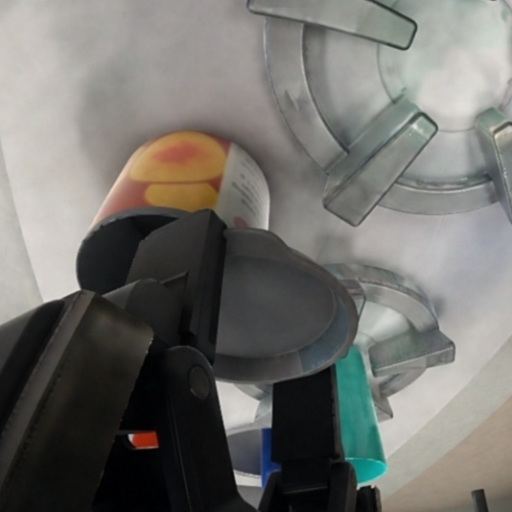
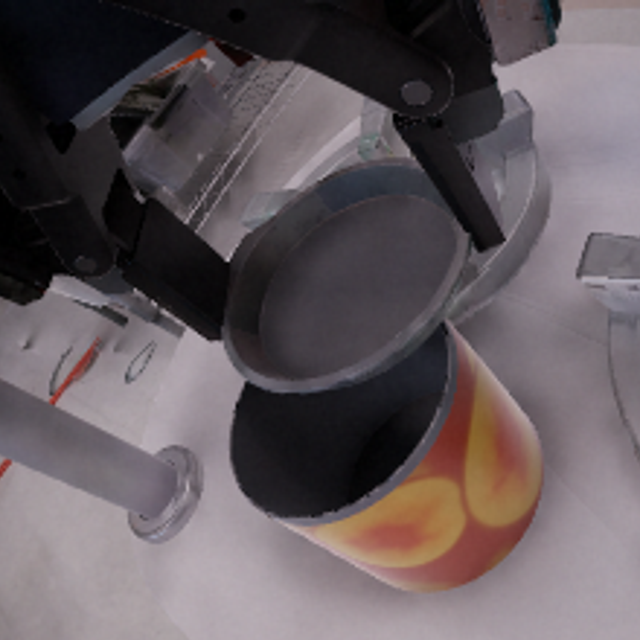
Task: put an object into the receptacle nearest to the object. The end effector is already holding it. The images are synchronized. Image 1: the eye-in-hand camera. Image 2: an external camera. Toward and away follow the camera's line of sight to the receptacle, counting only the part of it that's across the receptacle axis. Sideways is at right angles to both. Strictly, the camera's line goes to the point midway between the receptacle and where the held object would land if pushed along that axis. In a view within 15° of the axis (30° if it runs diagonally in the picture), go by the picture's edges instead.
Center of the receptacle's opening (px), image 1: (165, 292)
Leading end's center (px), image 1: (244, 306)
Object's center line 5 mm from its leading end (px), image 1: (242, 320)
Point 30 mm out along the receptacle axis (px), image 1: (145, 371)
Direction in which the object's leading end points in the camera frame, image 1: [0.06, -0.73, 0.68]
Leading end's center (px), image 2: (354, 285)
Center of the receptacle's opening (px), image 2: (328, 392)
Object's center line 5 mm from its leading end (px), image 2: (343, 272)
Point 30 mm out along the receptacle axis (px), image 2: (238, 323)
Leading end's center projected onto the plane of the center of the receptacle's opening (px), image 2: (370, 300)
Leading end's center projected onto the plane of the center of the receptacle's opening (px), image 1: (245, 291)
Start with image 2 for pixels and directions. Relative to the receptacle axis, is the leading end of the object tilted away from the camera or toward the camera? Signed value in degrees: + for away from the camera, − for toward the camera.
4
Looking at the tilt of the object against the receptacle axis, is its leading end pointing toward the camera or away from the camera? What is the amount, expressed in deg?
Away, 4°
